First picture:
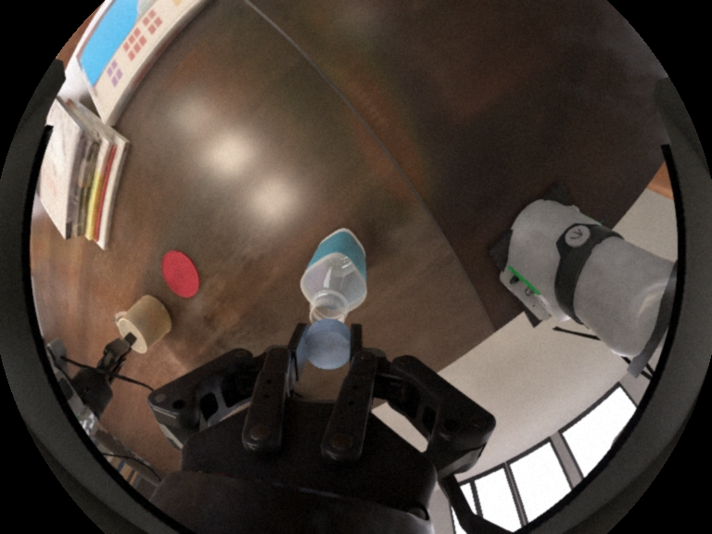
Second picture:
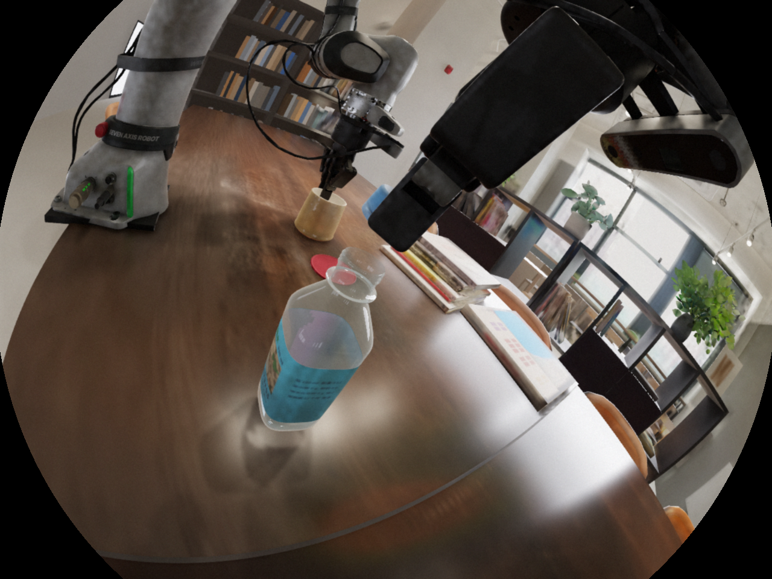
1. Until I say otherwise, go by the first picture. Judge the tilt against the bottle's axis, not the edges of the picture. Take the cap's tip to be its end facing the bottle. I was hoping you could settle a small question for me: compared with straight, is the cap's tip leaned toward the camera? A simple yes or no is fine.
No

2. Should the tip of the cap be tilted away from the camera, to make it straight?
No

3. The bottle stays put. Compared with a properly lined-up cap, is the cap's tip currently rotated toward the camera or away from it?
The tip is rotated 12° away from the camera.

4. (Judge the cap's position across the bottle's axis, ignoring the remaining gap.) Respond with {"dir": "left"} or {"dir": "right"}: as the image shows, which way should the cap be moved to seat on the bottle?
{"dir": "left"}

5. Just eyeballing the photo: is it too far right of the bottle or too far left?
It's too far right.

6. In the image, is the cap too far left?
No

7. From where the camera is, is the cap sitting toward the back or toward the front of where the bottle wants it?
front

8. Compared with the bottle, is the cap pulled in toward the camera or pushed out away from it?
Pulled in
